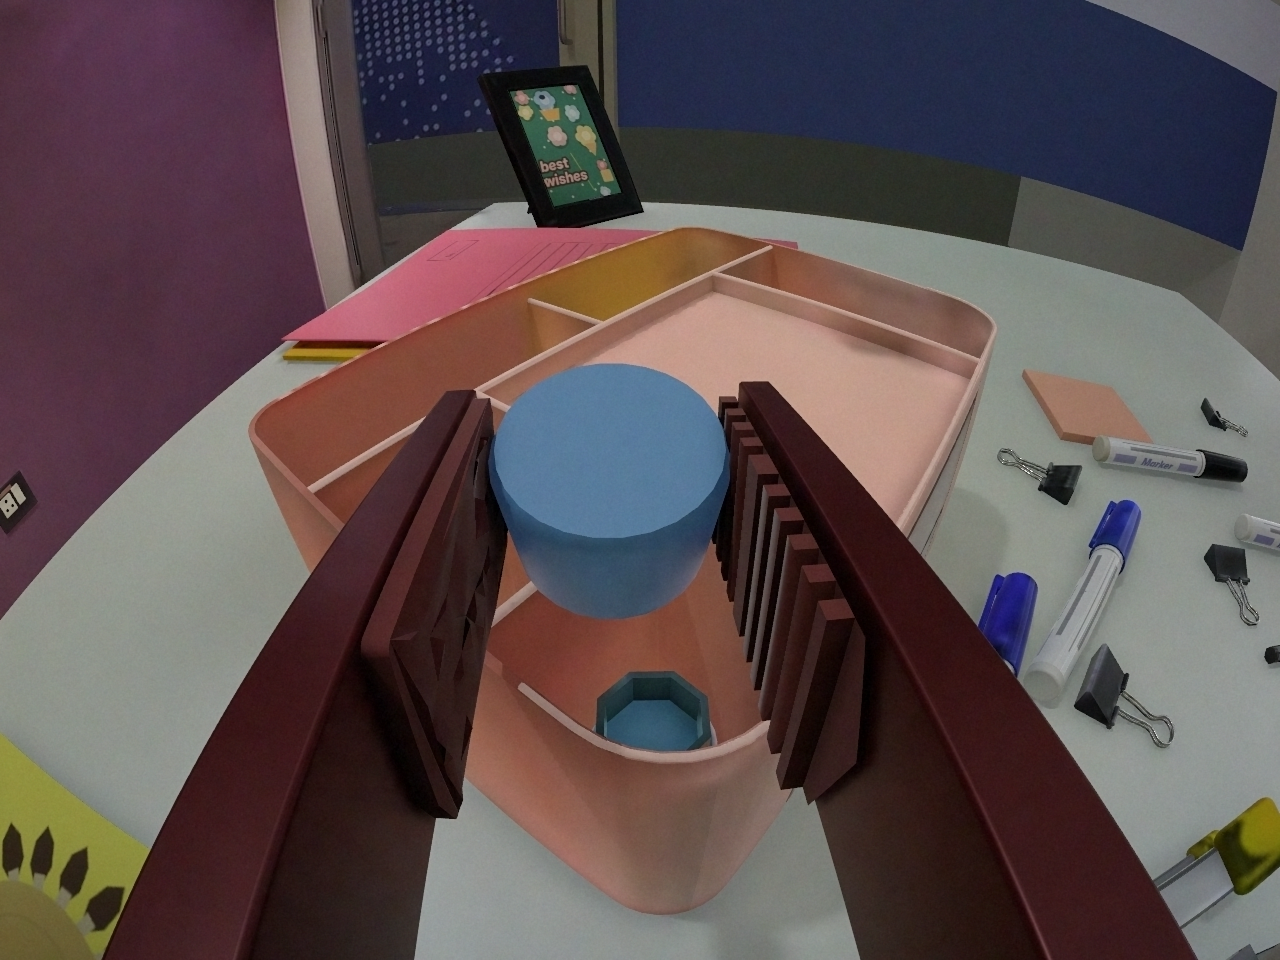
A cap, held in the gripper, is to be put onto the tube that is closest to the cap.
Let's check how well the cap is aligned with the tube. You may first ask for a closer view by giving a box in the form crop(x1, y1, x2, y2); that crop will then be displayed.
crop(360, 240, 910, 790)
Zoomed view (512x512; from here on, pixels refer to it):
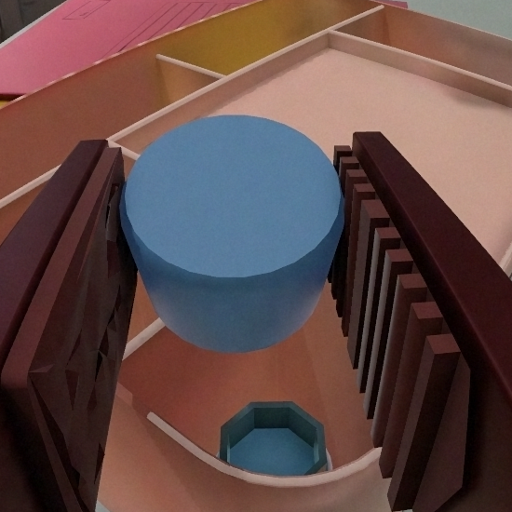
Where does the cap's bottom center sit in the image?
x=234, y=279
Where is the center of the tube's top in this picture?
x=272, y=444
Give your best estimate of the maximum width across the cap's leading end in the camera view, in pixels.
169 px
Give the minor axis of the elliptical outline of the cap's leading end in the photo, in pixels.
143 px
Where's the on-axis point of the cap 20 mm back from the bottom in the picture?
x=232, y=191
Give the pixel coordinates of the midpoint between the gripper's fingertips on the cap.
x=232, y=212
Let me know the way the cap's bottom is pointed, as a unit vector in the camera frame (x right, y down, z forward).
[-0.02, 0.62, 0.79]
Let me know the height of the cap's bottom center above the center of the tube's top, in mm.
33.9 mm
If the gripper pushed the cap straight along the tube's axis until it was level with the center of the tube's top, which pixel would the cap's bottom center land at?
x=241, y=404
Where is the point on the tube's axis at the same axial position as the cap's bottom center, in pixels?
x=275, y=324
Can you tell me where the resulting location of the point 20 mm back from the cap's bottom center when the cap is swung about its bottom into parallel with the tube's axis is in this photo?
x=229, y=166
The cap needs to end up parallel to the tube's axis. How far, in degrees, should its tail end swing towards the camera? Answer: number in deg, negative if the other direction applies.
-13
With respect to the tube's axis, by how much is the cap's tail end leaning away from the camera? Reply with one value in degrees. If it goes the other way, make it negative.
-13
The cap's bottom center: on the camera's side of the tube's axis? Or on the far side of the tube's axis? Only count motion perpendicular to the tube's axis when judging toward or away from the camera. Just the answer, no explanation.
Far side
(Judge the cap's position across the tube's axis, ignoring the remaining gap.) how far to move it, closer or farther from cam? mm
closer, 9.1 mm
